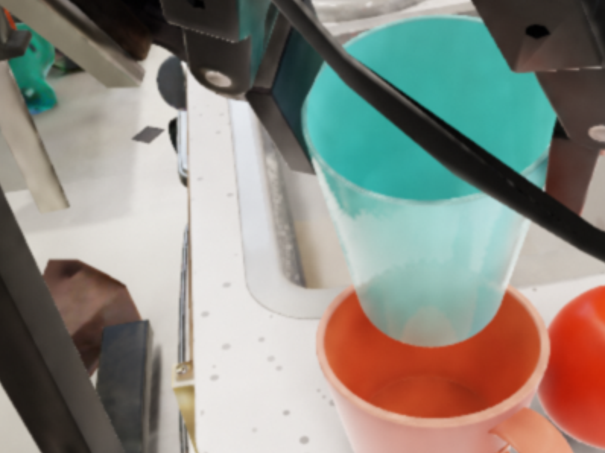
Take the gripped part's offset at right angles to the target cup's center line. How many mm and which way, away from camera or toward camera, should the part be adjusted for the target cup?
11 mm toward the camera.

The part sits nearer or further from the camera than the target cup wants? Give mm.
Further, 11 mm.

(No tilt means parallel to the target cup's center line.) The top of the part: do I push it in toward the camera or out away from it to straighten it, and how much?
Out away from the camera, 17 degrees

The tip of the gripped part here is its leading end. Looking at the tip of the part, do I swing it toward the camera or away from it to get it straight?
Toward

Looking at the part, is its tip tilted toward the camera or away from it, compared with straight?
away
